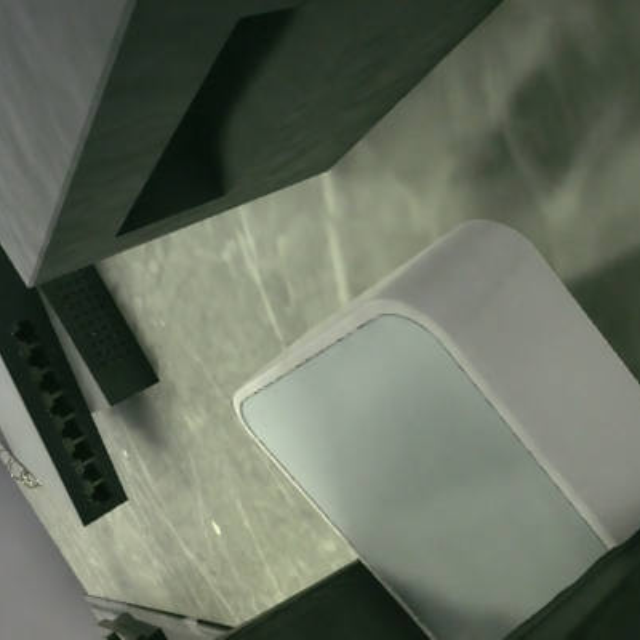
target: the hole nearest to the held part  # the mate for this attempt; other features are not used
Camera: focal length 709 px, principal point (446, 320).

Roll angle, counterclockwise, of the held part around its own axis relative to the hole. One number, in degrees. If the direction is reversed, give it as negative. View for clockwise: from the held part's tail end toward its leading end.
-1.5
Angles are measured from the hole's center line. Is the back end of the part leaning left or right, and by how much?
Right, 9.5°
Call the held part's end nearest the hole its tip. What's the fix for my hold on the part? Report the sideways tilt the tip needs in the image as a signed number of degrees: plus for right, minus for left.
9.5°
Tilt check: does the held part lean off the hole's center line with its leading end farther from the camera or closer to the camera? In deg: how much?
closer, 3.3°
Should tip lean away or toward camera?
away
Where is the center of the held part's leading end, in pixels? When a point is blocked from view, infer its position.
(335, 314)
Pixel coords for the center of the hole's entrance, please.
(229, 134)
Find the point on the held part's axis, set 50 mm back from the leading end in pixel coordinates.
(518, 533)
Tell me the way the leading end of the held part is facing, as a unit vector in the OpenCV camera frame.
[-0.62, -0.77, -0.15]
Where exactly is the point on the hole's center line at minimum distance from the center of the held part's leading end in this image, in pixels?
(335, 314)
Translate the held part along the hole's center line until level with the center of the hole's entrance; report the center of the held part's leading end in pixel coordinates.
(230, 133)
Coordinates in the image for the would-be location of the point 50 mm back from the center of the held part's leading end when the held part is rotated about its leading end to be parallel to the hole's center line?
(484, 568)
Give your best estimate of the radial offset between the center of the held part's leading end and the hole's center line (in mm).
0.4 mm
